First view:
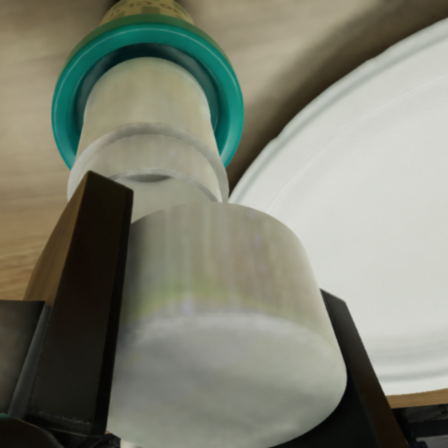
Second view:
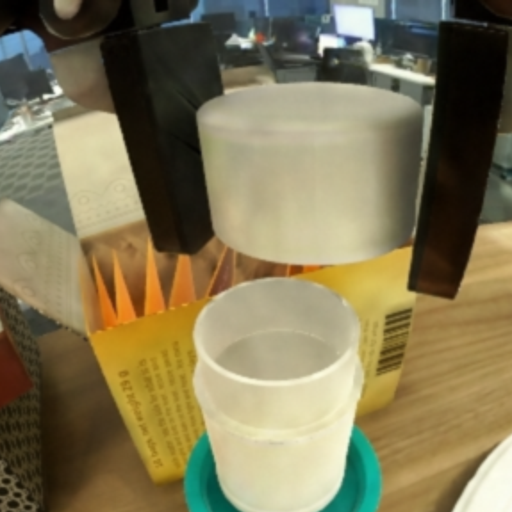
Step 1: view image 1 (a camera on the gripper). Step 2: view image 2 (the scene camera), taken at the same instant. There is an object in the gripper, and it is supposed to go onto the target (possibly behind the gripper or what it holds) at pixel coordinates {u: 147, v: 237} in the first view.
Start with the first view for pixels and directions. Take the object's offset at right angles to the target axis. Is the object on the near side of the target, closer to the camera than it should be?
Yes
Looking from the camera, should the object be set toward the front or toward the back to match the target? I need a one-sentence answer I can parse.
It should be set toward the back.
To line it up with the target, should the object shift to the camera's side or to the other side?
the other side
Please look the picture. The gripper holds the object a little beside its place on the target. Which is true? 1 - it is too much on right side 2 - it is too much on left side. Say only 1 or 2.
1
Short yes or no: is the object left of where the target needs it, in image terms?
No
